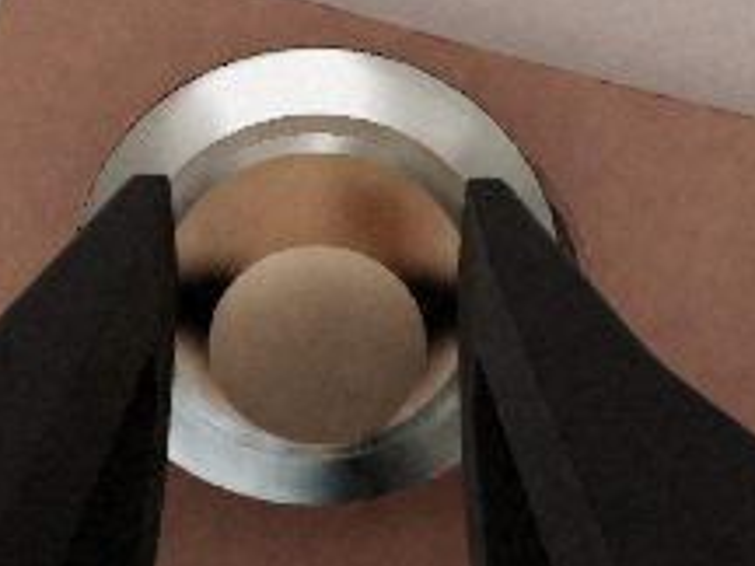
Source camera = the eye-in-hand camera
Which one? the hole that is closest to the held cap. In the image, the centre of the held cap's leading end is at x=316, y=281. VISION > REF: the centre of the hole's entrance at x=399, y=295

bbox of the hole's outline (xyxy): [210, 111, 591, 480]
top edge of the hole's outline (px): x=396, y=111
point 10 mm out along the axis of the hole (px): x=396, y=291
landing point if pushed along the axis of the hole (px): x=348, y=299
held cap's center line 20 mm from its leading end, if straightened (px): x=291, y=267
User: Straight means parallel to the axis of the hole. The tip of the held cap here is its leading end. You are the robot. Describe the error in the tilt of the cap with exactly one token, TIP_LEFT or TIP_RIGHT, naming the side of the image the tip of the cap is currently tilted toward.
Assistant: TIP_LEFT
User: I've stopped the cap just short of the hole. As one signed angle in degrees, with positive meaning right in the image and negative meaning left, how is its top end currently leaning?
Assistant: 6°
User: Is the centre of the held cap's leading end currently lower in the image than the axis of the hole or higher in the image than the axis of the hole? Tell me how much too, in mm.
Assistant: 0 mm
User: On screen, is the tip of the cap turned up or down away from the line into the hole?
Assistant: up
